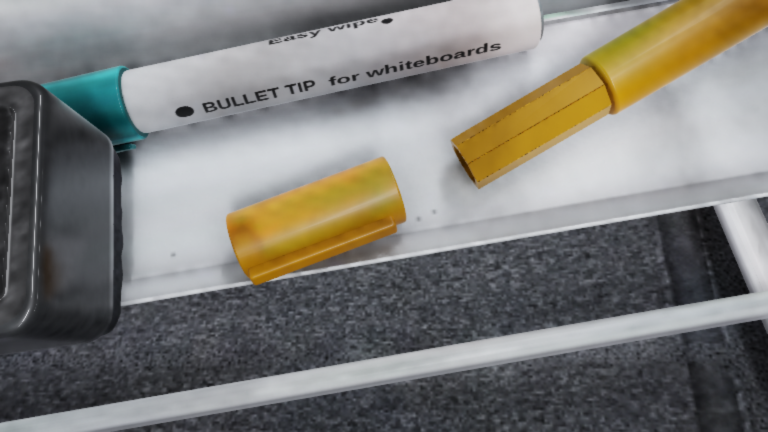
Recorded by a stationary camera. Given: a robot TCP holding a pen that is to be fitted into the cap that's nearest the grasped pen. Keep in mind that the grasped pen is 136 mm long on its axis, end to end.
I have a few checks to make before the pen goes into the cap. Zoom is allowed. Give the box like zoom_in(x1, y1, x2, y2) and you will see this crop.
zoom_in(330, 0, 670, 340)
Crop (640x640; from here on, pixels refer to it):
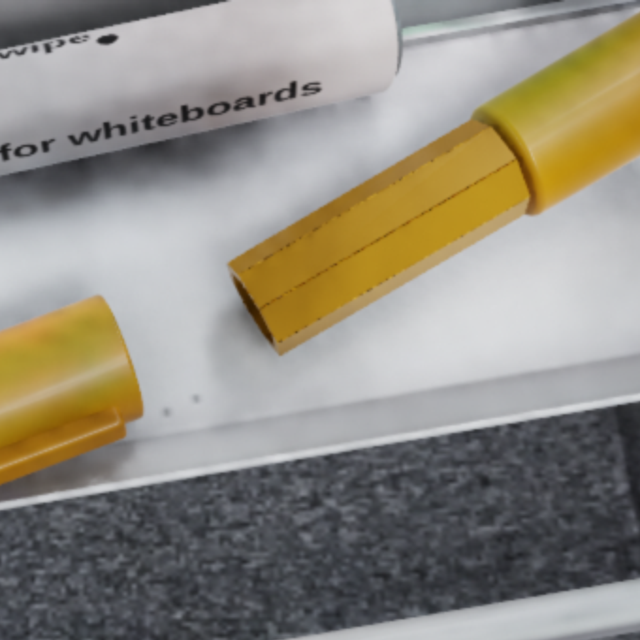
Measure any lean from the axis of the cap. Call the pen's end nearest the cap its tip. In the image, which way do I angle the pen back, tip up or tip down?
Tip up
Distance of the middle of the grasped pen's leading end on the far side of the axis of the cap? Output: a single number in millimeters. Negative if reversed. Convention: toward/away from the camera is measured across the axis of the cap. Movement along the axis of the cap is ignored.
3.4
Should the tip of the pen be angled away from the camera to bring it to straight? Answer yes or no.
no
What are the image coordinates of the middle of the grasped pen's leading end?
(253, 309)
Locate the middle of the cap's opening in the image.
(121, 355)
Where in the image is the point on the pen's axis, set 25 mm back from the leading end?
(424, 209)
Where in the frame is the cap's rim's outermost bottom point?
(141, 412)
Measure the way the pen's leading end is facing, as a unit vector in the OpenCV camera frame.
[-0.86, 0.50, 0.06]
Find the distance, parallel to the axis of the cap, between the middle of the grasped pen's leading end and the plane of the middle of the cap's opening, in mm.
18.3 mm
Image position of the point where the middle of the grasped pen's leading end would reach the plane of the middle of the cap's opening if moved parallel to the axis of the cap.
(119, 357)
